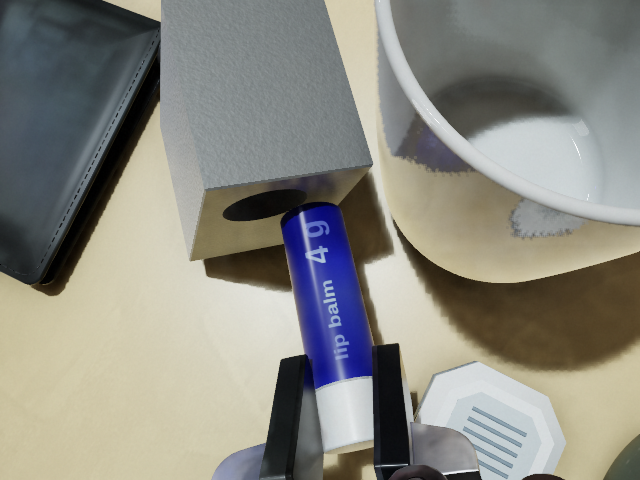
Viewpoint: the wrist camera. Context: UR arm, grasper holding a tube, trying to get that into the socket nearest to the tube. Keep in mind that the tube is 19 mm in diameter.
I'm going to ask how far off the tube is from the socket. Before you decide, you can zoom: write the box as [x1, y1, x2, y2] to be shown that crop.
[150, 160, 440, 450]
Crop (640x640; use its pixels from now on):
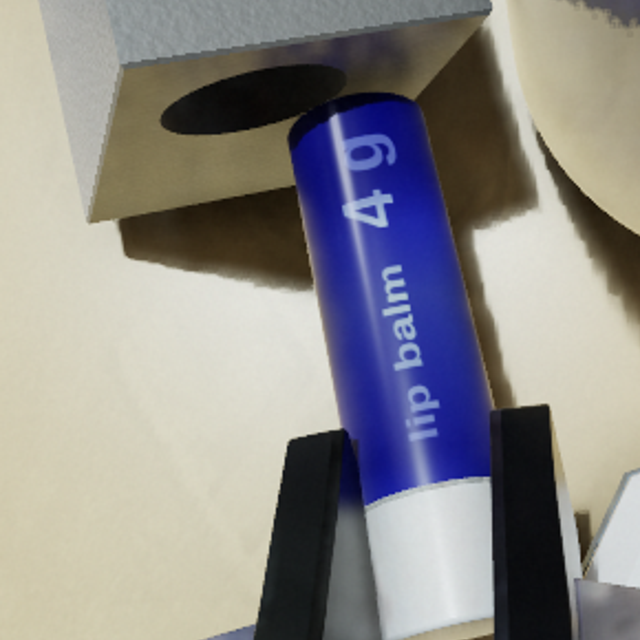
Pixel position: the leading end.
[355, 126]
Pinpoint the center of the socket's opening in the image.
[254, 101]
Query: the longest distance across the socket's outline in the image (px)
192 px
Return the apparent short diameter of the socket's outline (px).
56 px
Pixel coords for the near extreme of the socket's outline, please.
[243, 73]
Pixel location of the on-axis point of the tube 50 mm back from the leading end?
[431, 484]
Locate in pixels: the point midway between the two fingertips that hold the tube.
[432, 482]
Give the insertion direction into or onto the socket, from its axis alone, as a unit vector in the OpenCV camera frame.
[-0.25, -0.94, 0.21]
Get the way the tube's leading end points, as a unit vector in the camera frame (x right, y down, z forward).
[-0.19, -0.87, 0.45]
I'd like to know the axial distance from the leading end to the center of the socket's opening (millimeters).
3.9 mm
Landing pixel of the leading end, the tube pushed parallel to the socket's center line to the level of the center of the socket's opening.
[348, 99]
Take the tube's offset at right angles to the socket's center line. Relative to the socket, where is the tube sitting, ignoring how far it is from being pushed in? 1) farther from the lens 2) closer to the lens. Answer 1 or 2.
1
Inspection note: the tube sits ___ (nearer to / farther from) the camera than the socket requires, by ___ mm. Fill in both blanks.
Farther from, 10.0 mm
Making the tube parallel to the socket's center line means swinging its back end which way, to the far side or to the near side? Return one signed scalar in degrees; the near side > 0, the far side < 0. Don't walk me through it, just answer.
-14
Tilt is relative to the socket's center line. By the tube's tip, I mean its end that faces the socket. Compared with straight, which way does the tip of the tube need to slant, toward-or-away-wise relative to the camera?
Toward the camera
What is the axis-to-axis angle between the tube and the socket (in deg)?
15 deg
